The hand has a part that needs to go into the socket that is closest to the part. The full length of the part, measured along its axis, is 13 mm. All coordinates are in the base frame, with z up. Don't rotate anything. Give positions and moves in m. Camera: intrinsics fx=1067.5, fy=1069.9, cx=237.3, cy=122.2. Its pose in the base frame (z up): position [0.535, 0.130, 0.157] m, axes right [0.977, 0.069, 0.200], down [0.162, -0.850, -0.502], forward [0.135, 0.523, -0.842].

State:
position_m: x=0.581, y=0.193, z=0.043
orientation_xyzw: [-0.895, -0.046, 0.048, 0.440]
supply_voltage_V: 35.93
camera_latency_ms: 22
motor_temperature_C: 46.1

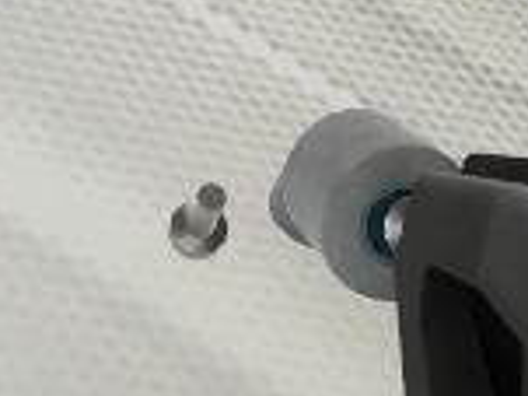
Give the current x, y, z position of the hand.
x=0.581, y=0.193, z=0.043
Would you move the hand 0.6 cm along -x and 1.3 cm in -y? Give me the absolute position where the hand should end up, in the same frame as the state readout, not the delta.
x=0.575, y=0.180, z=0.043
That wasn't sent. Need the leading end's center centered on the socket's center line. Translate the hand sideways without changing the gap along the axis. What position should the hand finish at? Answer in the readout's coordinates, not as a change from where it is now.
x=0.581, y=0.193, z=0.043
